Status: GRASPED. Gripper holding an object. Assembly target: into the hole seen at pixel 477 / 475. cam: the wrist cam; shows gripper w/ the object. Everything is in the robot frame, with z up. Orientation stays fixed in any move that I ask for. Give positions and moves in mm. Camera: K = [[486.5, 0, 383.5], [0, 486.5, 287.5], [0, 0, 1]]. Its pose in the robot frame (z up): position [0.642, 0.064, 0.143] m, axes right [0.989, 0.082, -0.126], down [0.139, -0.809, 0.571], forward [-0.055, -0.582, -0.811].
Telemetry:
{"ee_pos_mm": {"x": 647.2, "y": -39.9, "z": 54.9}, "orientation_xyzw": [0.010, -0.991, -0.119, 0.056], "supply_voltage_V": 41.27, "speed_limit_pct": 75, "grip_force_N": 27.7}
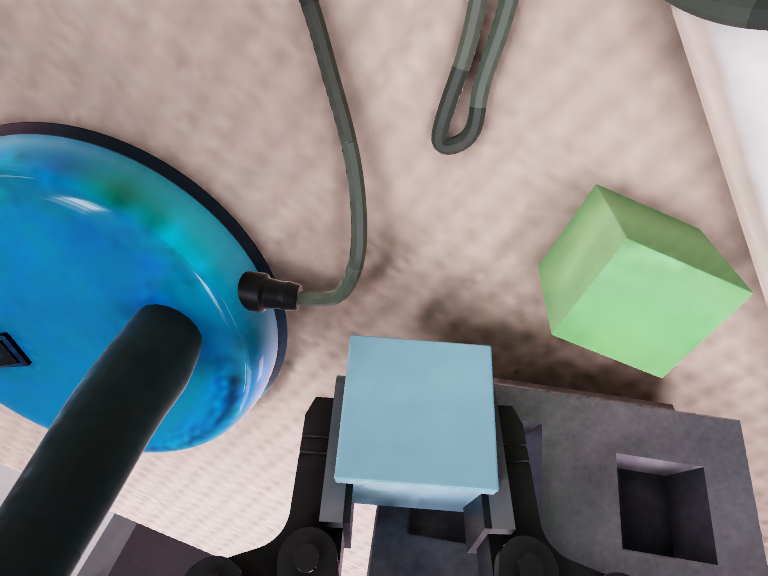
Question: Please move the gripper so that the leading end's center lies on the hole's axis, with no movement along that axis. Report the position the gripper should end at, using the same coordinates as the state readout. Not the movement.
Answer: {"x": 668.8, "y": -42.2, "z": 59.4}
